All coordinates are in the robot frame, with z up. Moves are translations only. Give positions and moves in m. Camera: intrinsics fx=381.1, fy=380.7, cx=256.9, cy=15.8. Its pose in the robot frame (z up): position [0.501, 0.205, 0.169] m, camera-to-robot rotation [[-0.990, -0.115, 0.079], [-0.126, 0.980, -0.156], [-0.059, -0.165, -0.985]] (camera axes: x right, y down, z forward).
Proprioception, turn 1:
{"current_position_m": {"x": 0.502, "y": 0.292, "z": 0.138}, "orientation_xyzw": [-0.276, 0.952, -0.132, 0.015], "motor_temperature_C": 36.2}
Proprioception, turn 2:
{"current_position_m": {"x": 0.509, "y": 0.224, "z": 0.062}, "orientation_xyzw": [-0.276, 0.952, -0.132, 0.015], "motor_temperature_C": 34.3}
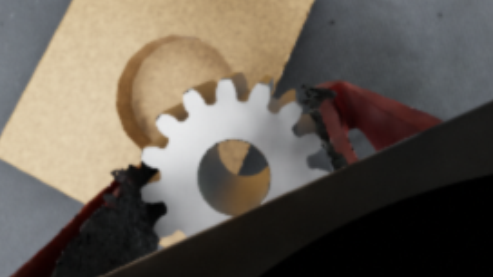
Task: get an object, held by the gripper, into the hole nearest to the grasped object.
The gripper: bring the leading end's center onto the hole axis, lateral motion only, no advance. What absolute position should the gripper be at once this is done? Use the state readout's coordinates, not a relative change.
{"x": 0.540, "y": 0.215, "z": 0.062}
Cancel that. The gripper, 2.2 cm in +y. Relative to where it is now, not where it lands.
{"x": 0.000, "y": 0.022, "z": 0.000}
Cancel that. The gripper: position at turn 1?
{"x": 0.502, "y": 0.292, "z": 0.138}
